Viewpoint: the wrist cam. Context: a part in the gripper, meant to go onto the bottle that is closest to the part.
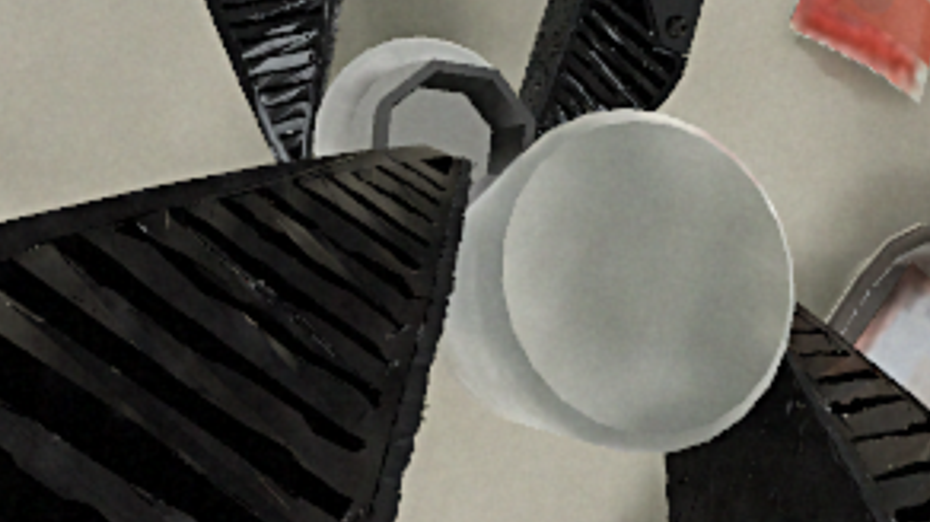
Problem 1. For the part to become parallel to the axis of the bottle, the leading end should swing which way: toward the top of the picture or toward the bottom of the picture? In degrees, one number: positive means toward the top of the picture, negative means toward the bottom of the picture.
16

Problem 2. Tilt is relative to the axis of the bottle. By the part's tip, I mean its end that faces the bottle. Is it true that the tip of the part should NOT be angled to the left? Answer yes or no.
yes

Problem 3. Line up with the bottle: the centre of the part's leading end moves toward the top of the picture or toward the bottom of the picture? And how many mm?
Up, 17.9 mm

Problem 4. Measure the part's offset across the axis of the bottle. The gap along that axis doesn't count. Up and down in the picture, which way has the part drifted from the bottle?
Down
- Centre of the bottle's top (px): [457, 142]
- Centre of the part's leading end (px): [548, 301]
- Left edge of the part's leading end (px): [426, 307]
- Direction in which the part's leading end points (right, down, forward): [-0.29, 0.17, 0.94]
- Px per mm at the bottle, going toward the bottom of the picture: 7.8
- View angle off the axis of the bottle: 9°

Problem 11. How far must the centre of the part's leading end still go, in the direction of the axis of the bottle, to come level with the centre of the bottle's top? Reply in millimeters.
Unclear from nearly end-on: roughly 15 to 26 mm. A side view would help.
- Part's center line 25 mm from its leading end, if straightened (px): [635, 364]
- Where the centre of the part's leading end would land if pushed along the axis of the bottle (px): [512, 275]
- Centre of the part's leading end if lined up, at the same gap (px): [482, 138]
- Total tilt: 16°
